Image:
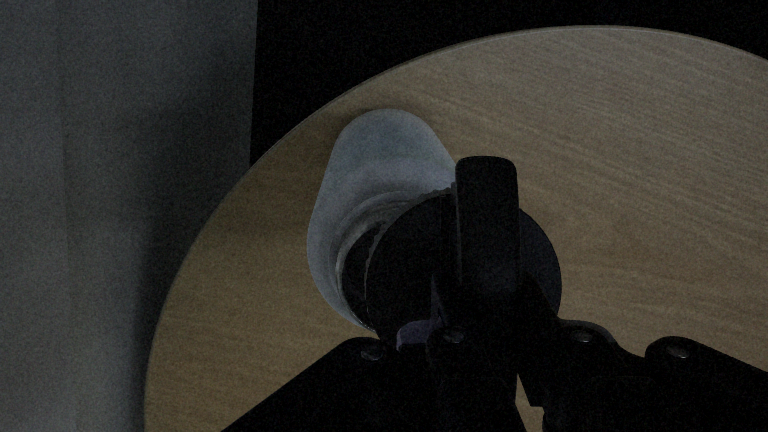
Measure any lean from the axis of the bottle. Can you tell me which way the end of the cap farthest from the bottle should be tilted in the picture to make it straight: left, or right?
Left

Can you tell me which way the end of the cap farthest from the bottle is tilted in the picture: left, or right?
Right

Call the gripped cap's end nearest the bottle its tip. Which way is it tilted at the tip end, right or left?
left

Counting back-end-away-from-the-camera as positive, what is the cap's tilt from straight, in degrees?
-10 degrees

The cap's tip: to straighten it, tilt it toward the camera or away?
Toward, by 10°.

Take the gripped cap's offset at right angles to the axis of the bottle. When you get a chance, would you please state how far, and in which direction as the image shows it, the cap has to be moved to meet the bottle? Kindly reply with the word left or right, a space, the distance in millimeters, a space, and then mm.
left 20 mm

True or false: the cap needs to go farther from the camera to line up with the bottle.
True

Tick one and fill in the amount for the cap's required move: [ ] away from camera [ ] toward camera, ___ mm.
Away from camera, 7 mm

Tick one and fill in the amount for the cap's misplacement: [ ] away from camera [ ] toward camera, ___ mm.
Toward camera, 7 mm
